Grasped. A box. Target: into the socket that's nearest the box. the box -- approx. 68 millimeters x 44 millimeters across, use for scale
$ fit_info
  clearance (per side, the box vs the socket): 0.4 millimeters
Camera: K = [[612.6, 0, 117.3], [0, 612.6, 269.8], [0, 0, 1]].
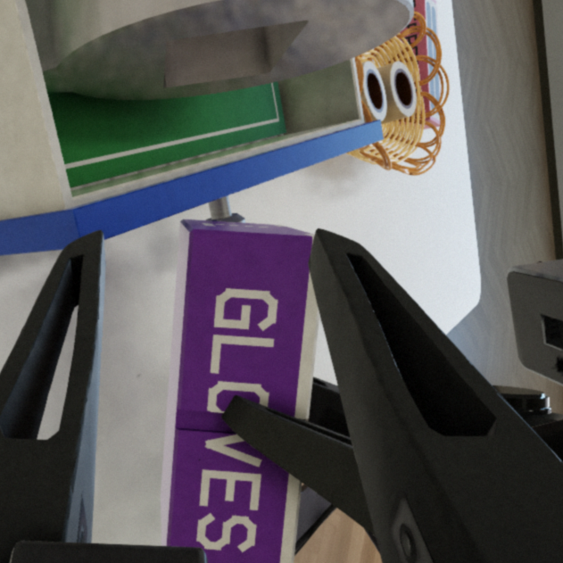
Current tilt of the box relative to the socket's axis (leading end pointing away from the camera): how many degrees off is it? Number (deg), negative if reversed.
-2
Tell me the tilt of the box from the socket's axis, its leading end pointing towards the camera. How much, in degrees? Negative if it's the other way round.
2
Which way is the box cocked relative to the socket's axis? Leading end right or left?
right
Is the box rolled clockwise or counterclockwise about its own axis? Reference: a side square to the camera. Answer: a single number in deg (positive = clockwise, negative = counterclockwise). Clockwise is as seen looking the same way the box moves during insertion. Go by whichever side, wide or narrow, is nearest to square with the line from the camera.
9
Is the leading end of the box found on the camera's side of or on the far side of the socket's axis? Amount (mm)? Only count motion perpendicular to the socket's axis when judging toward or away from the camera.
camera's side, 1 mm
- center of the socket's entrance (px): [225, 59]
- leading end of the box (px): [243, 226]
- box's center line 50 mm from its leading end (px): [232, 356]
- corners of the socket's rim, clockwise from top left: [166, 40], [309, 19], [269, 73], [163, 88]
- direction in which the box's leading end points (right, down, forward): [0.06, -0.99, -0.13]
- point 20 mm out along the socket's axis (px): [231, 113]
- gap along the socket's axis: 62 mm
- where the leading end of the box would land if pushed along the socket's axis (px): [224, 58]
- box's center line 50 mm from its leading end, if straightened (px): [257, 357]
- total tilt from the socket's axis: 11°
